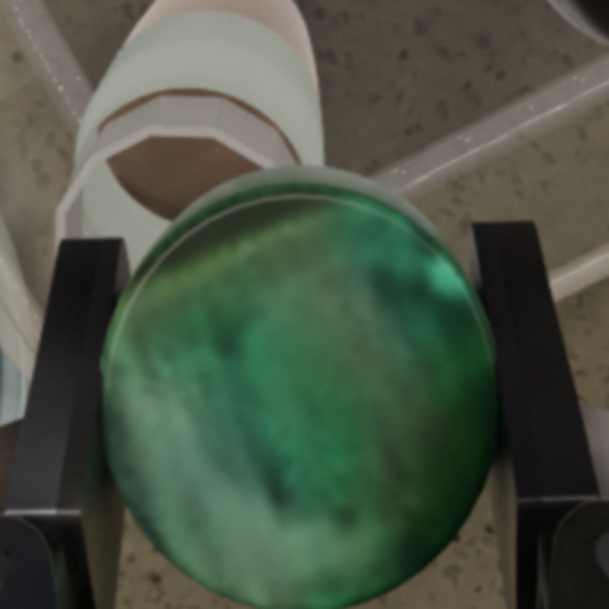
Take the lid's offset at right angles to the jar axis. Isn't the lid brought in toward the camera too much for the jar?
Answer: Yes
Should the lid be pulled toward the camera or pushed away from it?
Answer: pushed
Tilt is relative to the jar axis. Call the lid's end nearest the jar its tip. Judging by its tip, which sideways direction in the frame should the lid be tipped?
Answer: Left
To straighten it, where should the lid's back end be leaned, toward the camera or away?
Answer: It should be leaned away from the camera.
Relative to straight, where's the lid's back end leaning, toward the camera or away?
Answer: It's leaning toward the camera.
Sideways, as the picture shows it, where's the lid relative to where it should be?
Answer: Too far right
